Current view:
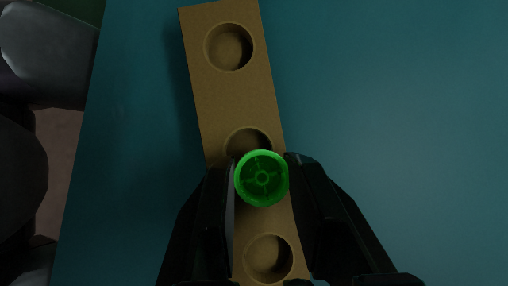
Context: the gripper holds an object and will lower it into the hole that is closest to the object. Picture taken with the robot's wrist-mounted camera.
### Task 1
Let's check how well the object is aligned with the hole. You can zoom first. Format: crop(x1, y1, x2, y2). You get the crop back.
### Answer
crop(180, 130, 330, 280)
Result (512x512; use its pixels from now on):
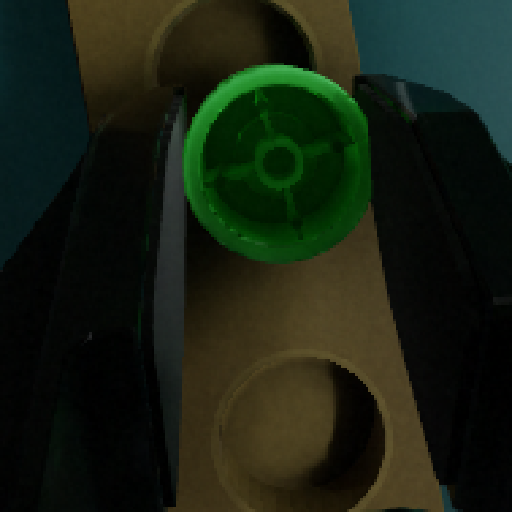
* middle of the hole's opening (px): (234, 75)
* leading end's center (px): (273, 149)
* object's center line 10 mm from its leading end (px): (277, 158)
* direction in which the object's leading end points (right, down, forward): [-0.03, 0.01, 1.00]
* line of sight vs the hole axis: 2 degrees
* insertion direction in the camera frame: [-0.02, 0.02, 1.00]
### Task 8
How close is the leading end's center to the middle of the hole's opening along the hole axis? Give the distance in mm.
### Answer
Can't tell exactly when looking along the axis: roughly 0 to 9 mm. A look from the side would settle it.
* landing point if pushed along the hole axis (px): (271, 145)
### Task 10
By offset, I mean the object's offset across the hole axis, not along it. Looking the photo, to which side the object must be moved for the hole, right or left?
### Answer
Left
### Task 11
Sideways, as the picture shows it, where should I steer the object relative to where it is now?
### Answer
Further left
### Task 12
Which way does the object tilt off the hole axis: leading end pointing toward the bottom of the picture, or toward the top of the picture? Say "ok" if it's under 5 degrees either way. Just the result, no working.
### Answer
ok
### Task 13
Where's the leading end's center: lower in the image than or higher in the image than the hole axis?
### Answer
lower
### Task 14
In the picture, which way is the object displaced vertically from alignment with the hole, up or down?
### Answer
Down
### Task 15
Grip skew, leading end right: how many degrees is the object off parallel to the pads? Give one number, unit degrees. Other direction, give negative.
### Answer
0
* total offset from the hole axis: 12.9 mm
